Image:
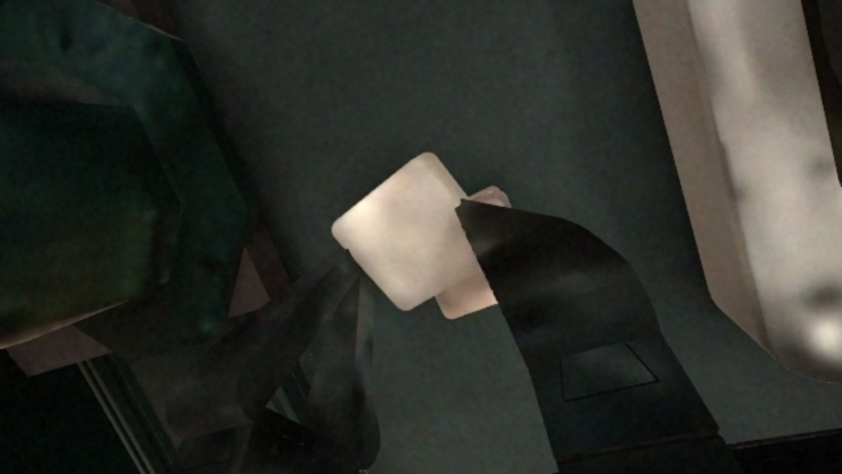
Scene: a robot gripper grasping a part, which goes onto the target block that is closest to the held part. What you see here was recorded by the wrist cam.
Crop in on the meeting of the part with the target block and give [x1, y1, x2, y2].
[280, 0, 640, 360]
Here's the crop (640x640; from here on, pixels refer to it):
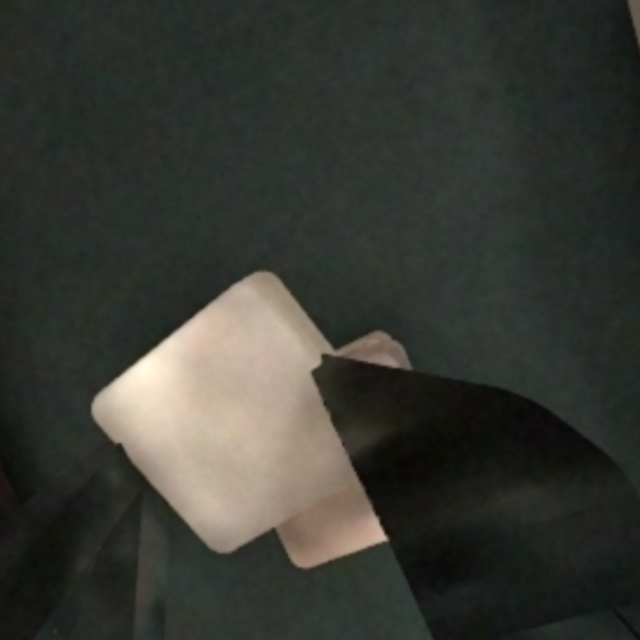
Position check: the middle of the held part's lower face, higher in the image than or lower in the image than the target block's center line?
higher
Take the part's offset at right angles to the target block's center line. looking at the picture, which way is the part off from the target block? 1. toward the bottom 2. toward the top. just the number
2
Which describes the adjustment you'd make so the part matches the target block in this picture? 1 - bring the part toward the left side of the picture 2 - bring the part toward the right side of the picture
2
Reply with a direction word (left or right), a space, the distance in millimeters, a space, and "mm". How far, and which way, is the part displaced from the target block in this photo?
left 17.9 mm
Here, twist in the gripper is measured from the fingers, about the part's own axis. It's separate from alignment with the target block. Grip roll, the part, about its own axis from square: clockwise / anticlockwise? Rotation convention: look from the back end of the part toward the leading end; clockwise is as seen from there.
anticlockwise
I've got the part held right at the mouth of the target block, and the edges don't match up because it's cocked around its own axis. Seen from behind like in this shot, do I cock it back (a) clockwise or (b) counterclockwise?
a
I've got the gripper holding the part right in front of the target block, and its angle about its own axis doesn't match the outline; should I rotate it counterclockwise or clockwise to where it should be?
Rotate it 10° clockwise.
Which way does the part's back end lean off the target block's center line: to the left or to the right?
right
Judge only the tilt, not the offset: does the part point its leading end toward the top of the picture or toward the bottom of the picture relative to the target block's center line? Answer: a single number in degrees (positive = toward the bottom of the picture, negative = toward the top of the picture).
-3
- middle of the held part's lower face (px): (252,399)
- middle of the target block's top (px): (339,468)
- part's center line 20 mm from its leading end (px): (235,430)
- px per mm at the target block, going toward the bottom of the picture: 4.3
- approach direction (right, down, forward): [0.28, -0.26, 0.92]
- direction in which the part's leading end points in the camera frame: [0.16, -0.31, 0.94]
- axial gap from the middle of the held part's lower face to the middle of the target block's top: 0.0072 m
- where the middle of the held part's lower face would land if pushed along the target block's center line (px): (261,392)
